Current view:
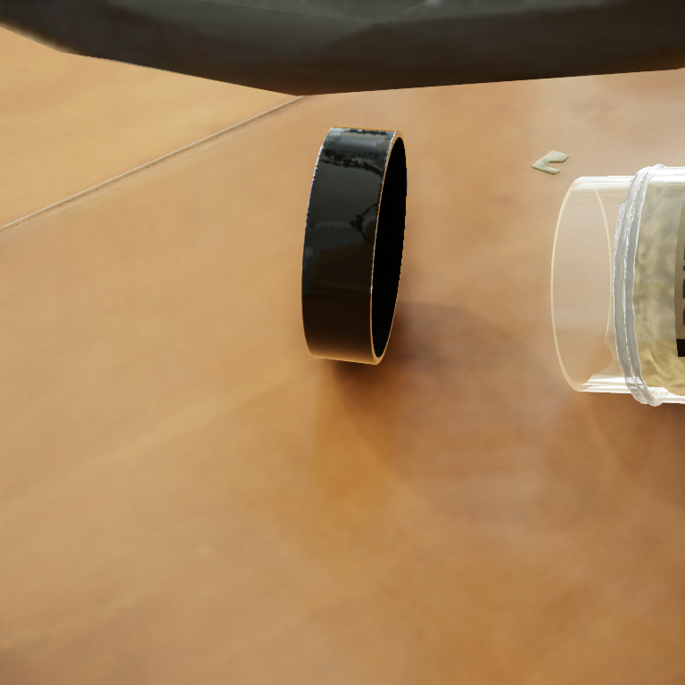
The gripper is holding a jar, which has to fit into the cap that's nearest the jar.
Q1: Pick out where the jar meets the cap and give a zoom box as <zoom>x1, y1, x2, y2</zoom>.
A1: <zoom>265, 70, 685, 490</zoom>
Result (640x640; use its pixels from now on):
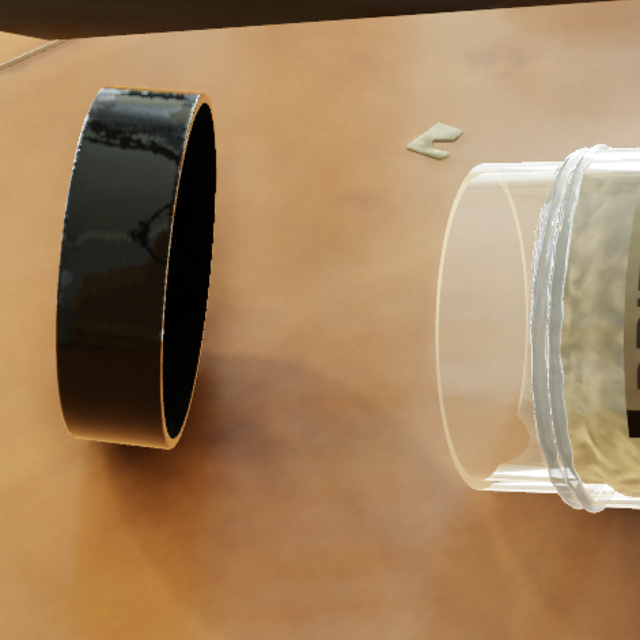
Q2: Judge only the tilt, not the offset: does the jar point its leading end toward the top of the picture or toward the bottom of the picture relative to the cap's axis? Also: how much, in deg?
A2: 5° down
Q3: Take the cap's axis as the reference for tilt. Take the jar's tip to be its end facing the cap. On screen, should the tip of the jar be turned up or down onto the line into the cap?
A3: up
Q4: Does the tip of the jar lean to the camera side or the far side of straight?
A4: It leans to the far side, by 17°.
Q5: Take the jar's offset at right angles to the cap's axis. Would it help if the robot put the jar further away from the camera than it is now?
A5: No
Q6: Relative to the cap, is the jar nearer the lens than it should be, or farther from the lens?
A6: Farther
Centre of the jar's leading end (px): (485, 327)
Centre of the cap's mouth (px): (190, 272)
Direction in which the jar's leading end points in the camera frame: [-0.90, -0.03, 0.44]
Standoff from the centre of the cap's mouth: 36.5 mm
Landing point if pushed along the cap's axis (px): (191, 298)
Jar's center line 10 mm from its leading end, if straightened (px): (567, 335)
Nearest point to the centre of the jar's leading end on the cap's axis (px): (488, 300)
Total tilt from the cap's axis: 18°
